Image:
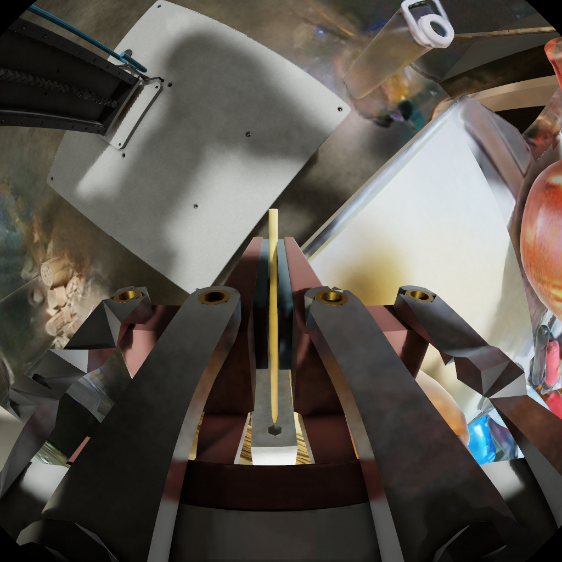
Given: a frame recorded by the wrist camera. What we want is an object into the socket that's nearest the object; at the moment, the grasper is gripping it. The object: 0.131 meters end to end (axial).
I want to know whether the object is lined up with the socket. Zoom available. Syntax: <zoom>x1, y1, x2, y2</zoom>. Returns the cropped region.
<zoom>220, 380, 320, 480</zoom>
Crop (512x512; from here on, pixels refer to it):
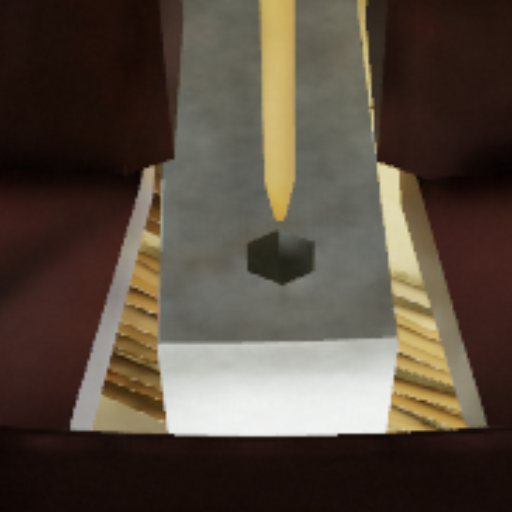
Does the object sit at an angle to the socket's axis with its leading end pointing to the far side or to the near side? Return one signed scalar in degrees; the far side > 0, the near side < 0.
0
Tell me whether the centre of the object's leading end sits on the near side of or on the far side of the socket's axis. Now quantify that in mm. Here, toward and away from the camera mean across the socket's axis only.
Far side, 5.0 mm
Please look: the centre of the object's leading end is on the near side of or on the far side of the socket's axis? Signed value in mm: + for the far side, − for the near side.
5.0
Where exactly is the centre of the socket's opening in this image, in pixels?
(281, 256)
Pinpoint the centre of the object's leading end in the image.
(279, 216)
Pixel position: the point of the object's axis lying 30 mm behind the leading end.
(278, 66)
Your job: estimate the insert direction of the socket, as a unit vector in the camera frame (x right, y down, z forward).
[-0.02, 0.92, 0.39]
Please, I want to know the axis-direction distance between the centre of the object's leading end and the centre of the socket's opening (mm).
2.4 mm
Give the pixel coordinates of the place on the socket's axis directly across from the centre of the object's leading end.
(281, 246)
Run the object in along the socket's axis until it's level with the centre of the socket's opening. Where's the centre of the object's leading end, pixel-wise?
(279, 226)
